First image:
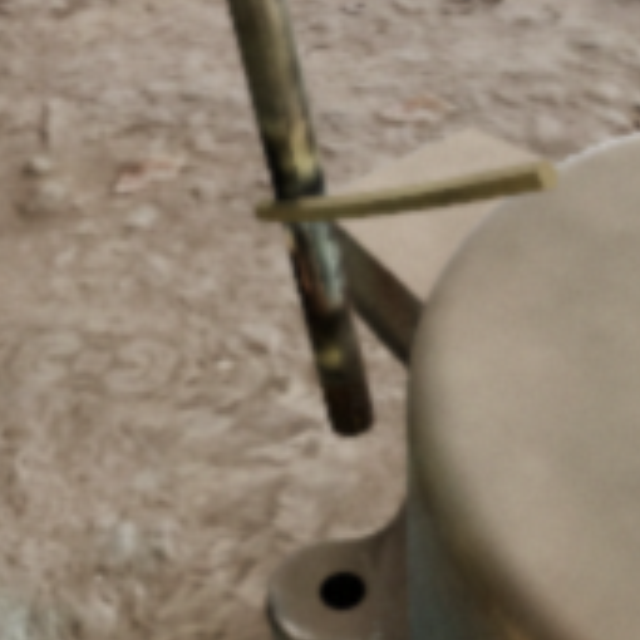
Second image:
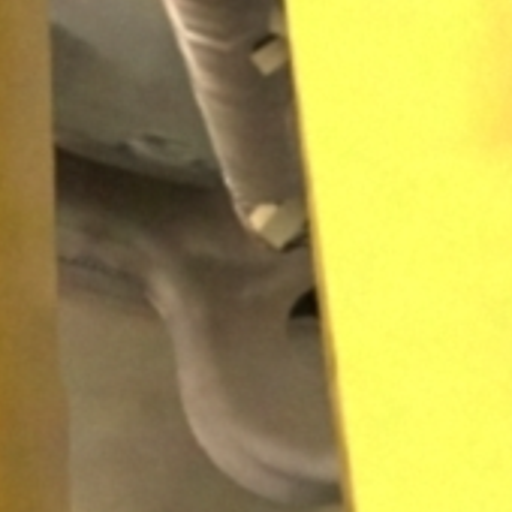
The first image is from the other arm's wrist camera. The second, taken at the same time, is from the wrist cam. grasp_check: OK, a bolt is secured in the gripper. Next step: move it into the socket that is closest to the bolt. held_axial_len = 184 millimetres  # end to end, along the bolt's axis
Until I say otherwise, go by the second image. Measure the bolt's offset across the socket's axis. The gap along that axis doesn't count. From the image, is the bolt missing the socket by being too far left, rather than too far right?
Yes
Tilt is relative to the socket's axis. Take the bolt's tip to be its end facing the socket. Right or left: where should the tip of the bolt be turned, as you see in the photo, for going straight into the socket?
left
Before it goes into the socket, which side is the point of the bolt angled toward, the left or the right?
It's angled toward the right.
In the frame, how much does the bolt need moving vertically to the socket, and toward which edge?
2.1 mm, toward the bottom edge
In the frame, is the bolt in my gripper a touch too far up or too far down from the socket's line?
up
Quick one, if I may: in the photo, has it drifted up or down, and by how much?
Up, 2.1 mm
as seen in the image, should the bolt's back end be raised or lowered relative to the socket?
it should be raised.
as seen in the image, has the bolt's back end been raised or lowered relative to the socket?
it's been lowered.
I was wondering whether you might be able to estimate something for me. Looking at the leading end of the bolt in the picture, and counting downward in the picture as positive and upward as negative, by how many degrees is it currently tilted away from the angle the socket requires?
-7°
